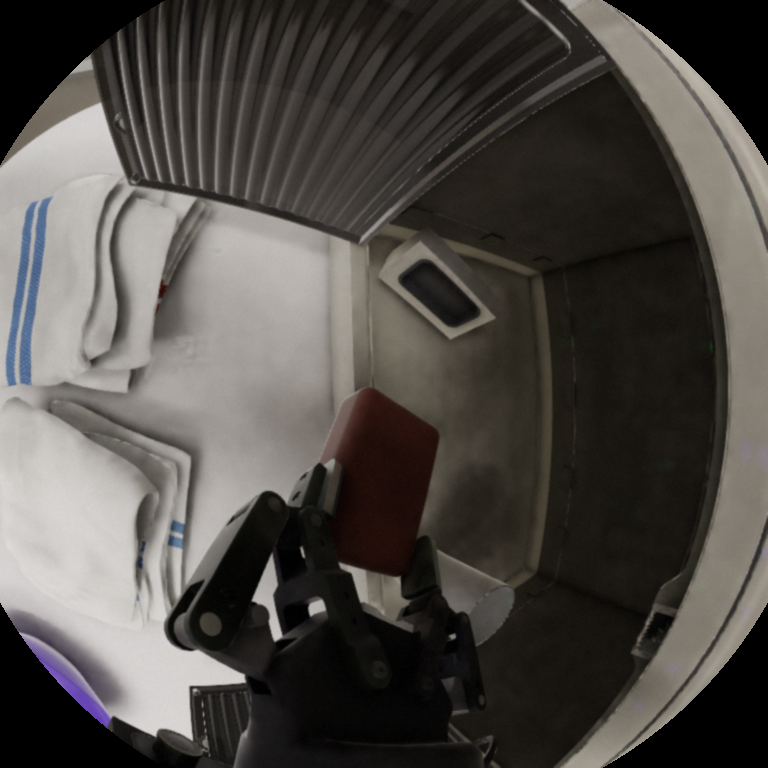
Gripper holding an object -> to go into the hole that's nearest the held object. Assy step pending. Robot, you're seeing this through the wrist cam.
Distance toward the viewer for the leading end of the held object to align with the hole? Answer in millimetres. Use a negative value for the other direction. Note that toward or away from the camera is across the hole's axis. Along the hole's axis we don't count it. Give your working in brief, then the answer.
Leading end at [393, 412], hole at [439, 295]
Gap along the axis ≈ 114.2 mm
Pushed straight in, it lands at [433, 299]
Its miss has a component of 5.2 px away from the viewer
Scale that way ≈ 0.85 px/mm
Offset = 5.2 / 0.85 = 6.1 mm
Answer: 6.1
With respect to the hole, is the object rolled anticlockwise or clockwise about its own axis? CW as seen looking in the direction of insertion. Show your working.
Across its leading end, its midline runs from [358, 390] to [425, 432]
Matched to the hole, that would run from [359, 389] to [424, 432]
So it's rolled about 2° anticlockwise
Answer: anticlockwise
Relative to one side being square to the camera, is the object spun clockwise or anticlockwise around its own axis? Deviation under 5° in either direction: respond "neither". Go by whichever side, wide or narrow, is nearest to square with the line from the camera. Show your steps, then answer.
Across its leading end, its midline runs from [358, 390] to [425, 432]
Square to the camera, that would run from [351, 400] to [435, 424]
So it's rolled about 30° clockwise
Answer: clockwise
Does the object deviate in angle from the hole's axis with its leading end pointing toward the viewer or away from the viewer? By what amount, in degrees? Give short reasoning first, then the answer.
If it were straight, the object would be seen about 65° from end-on
It's seen about 62° from end-on
Its tail end leans 65 - 62 = 3° toward the viewer, so its leading end points away from the viewer
Answer: 3° away
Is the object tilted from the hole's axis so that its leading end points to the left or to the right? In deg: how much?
3° left
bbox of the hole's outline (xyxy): [397, 258, 481, 327]
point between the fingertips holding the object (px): [378, 501]
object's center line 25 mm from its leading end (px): [383, 446]
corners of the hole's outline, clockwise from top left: [397, 280], [426, 258], [481, 312], [450, 327]
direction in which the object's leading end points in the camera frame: [0.27, -0.80, 0.54]
